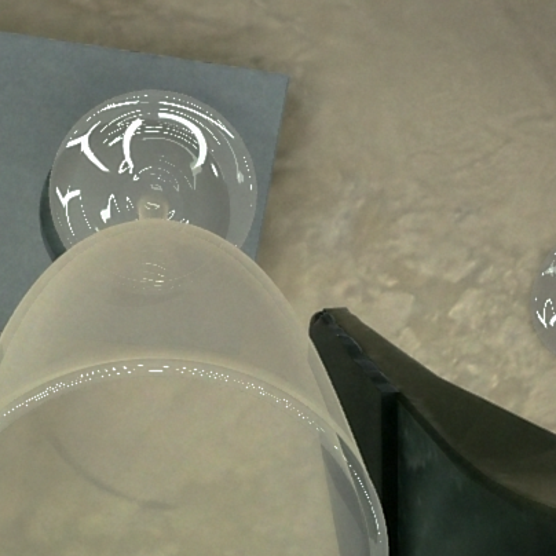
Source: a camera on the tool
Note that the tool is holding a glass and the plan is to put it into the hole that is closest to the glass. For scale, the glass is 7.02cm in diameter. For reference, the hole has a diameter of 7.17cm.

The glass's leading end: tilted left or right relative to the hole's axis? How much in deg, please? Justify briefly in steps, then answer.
Leading end at [153, 194]
50 mm back along its center line: [152, 230]
If it were straight, that would be at [174, 226]
The difference has a component of 21.4 px left
At about 3.46 px/mm, that's 21.4 / 3.46 = 6.2 mm
Its tail end leans asin(6.2 / 50) = 7° that way, so its leading end points right
Final answer: Right, 7 degrees
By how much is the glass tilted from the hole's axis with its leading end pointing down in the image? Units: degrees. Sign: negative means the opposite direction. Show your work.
Leading end at [153, 194]
50 mm back along its center line: [152, 230]
If it were straight, that would be at [174, 226]
The difference has a component of 4.2 px down in the image
At about 3.41 px/mm, that's 4.2 / 3.41 = 1.2 mm
Its tail end leans asin(1.2 / 50) = 1° that way, so its leading end points up in the image
Final answer: -1
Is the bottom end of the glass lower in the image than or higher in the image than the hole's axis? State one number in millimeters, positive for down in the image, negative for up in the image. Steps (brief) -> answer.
Leading end at [153, 194], hole at [135, 215]
Gap along the axis ≈ 26.9 mm
Pushed straight in, it lands at [144, 181]
Its miss has a component of 34.0 px up in the image
Scale that way ≈ 2.66 px/mm
Offset = 34.0 / 2.66 = 12.8 mm
Final answer: -12.8
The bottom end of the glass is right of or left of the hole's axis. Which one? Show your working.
Leading end at [153, 194], hole at [135, 215]
Gap along the axis ≈ 26.9 mm
Pushed straight in, it lands at [144, 181]
Its miss has a component of 8.8 px right
Scale that way ≈ 2.68 px/mm
Offset = 8.8 / 2.68 = 3.3 mm
Final answer: Right
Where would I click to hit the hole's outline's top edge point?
[135, 118]
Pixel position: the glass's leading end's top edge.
[153, 89]
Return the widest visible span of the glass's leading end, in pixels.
205 px
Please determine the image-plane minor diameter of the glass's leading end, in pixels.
201 px
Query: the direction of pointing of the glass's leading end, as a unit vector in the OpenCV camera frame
[0.00, -0.31, 0.95]
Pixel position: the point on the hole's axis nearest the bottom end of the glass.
[143, 231]
